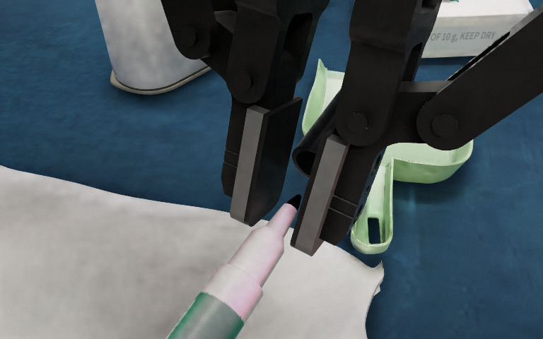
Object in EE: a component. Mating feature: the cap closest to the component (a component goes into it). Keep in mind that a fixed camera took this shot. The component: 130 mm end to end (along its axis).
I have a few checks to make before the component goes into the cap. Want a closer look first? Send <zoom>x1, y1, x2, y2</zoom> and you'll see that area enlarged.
<zoom>210, 120, 370, 280</zoom>
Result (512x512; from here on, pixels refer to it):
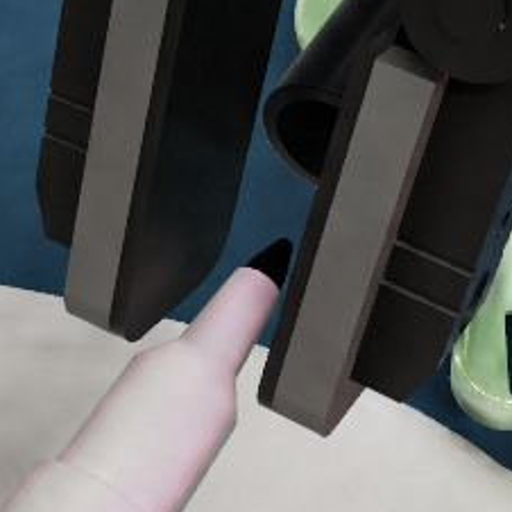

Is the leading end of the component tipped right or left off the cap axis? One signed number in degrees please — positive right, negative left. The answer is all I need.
1

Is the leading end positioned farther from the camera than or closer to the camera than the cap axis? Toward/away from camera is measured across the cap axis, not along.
farther

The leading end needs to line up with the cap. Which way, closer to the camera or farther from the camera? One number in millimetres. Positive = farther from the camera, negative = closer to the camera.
-6

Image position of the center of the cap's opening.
(330, 145)

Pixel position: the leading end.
(286, 243)

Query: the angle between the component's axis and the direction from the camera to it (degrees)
58

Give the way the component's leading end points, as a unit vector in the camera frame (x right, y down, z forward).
[0.51, -0.67, 0.54]

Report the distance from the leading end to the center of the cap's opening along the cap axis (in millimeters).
9

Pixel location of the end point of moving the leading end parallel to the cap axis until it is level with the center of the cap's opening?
(326, 182)

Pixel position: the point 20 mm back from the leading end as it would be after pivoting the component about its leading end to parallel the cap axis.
(185, 396)
